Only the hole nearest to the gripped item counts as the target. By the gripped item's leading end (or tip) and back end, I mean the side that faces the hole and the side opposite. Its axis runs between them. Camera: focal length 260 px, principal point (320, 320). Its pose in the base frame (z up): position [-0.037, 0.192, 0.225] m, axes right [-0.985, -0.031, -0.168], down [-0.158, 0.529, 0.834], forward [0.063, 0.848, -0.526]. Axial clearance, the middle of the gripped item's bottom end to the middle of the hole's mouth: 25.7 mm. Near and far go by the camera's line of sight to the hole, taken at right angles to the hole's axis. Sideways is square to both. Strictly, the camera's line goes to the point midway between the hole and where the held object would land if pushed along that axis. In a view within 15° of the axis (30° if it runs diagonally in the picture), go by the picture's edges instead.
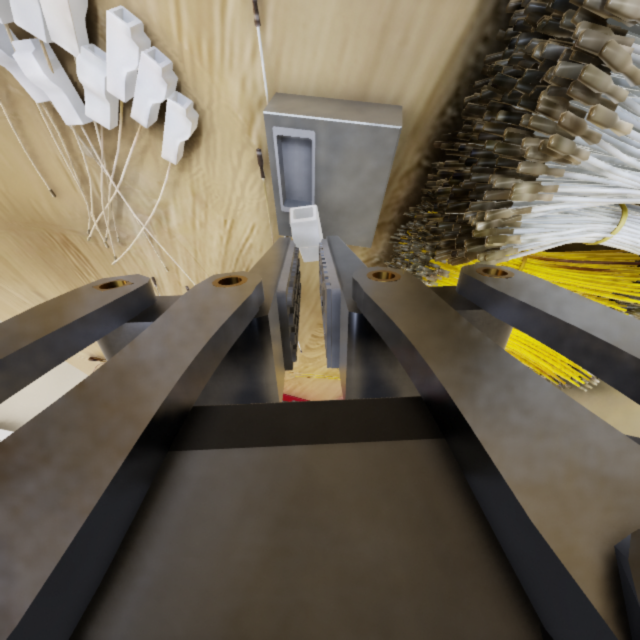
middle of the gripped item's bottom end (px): (309, 229)
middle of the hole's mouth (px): (295, 176)
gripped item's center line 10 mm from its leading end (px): (310, 250)
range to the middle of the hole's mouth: 13.1 cm
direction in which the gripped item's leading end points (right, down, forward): [-0.04, -0.94, 0.33]
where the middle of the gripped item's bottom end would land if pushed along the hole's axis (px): (319, 192)
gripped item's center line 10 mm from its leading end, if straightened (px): (304, 246)
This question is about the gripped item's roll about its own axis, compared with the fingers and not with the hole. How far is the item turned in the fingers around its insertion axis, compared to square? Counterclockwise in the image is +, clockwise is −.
8°
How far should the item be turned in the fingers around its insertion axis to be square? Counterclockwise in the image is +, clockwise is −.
-8°
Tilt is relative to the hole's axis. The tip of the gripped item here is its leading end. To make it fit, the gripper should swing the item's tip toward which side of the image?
Right
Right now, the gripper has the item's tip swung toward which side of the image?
Left
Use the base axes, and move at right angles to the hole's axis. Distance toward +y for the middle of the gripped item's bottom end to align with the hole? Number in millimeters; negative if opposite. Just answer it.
-6.1
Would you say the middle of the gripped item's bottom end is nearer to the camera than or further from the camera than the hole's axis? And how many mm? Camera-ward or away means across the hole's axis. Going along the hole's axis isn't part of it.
2.4 mm further
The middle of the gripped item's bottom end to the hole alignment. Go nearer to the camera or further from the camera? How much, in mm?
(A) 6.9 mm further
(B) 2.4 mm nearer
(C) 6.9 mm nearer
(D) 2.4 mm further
B
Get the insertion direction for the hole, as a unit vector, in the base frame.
[0.00, 0.00, -1.00]
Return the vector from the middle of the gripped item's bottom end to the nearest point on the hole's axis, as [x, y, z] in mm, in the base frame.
[10.9, -6.1, 0.0]
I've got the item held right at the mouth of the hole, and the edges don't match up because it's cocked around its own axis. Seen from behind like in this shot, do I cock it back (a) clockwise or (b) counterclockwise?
a
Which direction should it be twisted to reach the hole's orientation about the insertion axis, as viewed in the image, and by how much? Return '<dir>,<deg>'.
clockwise,8
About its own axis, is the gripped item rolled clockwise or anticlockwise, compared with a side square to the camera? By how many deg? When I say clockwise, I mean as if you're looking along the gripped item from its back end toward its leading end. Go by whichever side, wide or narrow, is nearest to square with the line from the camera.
8 degrees anticlockwise
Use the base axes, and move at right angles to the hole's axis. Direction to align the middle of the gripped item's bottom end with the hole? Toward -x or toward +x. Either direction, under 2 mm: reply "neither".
+x
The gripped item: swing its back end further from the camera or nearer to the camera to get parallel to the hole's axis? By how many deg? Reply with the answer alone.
9 degrees nearer
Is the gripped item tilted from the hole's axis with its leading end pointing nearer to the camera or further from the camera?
nearer
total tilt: 18 degrees
